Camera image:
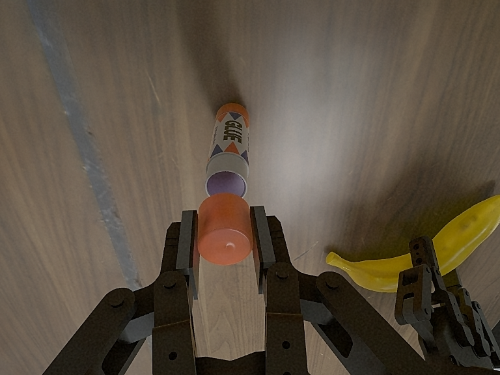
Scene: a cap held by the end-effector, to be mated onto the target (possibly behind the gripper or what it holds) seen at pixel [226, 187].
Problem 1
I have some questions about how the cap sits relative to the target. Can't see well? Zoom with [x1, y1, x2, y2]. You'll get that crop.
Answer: [180, 140, 310, 270]
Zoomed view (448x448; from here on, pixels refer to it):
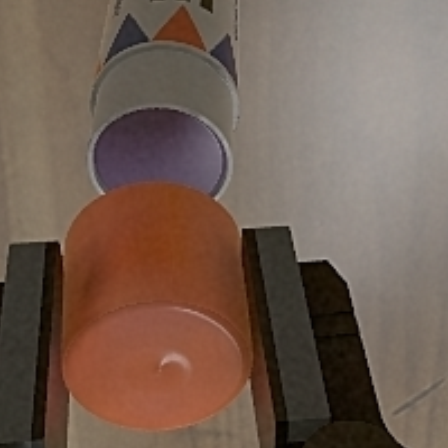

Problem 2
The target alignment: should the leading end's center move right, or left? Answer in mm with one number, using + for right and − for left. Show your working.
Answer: Leading end at (153, 251), target at (159, 164)
Gap along the axis ≈ 21.8 mm
Pushed straight on, it lands at (161, 166)
Its miss has a component of 1.8 px right
Scale that way ≈ 5.94 px/mm
Offset = 1.8 / 5.94 = 0.3 mm
Final answer: -0.3

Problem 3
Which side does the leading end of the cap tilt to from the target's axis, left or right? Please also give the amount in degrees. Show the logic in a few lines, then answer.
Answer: Leading end at (153, 251)
20 mm back along its center line: (157, 345)
If it were straight, that would be at (144, 345)
The difference has a component of 12.7 px right
At about 7.18 px/mm, that's 12.7 / 7.18 = 1.8 mm
Its rear end leans asin(1.8 / 20) = 5° that way, so its leading end points left
Final answer: Left, 5 degrees

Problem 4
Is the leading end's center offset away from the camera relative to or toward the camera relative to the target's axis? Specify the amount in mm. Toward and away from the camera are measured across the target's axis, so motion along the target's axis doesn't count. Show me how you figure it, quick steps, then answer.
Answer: Leading end at (153, 251), target at (159, 164)
Gap along the axis ≈ 21.8 mm
Pushed straight on, it lands at (161, 166)
Its miss has a component of 1.9 px away from the camera
Scale that way ≈ 4.75 px/mm
Offset = 1.9 / 4.75 = 0.4 mm
Final answer: Away, 0.4 mm

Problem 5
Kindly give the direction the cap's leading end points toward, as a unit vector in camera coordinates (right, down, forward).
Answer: [-0.09, -0.59, 0.80]
